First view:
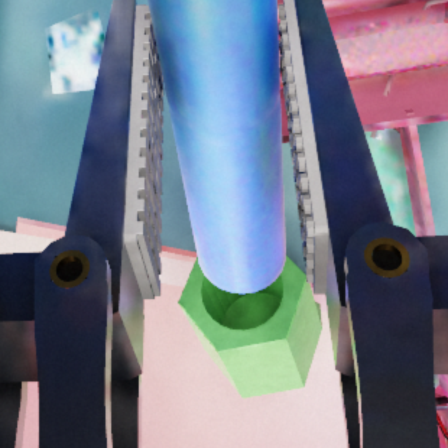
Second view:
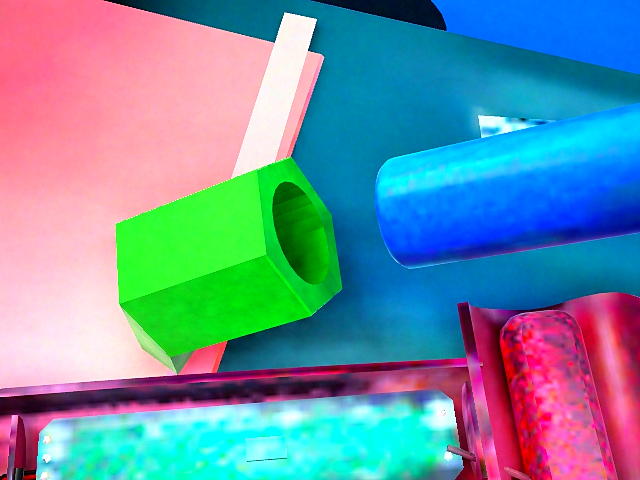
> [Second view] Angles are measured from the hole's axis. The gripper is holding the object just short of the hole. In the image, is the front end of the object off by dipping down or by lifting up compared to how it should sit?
up
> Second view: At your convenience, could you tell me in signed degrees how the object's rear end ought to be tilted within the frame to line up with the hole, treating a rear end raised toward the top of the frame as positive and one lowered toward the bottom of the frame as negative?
+7°
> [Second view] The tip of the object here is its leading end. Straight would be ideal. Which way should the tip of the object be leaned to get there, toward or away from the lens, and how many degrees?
Toward the lens, 2°
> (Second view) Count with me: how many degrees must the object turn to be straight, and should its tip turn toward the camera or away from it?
2 degrees, toward the camera.
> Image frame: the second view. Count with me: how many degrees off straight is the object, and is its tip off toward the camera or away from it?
2 degrees, away from the camera.
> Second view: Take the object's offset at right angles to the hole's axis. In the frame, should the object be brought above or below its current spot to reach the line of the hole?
Above
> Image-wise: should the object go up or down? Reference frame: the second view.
Up
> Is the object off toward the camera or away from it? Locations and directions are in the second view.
toward
